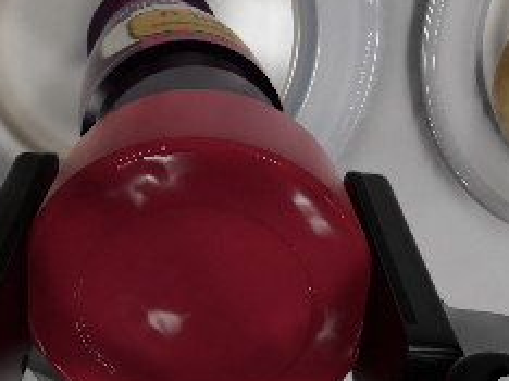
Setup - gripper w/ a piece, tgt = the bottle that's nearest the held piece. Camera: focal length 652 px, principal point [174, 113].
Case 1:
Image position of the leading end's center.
[197, 229]
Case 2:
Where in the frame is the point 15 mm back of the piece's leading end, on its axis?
[195, 283]
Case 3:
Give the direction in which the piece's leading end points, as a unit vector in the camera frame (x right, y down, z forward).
[0.06, -0.35, 0.94]
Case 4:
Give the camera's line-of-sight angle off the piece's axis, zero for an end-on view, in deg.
31
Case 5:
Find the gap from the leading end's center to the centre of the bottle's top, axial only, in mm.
32
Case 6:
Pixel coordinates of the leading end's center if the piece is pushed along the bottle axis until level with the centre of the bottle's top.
[177, 153]
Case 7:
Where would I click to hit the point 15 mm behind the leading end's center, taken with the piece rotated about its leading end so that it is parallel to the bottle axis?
[212, 281]
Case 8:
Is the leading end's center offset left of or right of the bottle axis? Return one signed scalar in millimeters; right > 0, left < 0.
-2
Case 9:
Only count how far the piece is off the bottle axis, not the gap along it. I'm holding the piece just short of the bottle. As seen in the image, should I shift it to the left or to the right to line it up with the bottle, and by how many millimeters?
To the right, 2 mm
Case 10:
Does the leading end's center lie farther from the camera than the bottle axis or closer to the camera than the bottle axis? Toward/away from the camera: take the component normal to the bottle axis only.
Closer
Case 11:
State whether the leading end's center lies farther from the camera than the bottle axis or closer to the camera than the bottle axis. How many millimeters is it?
3 mm closer
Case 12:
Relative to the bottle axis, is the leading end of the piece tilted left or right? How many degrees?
9° right
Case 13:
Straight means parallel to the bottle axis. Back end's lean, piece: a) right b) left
b
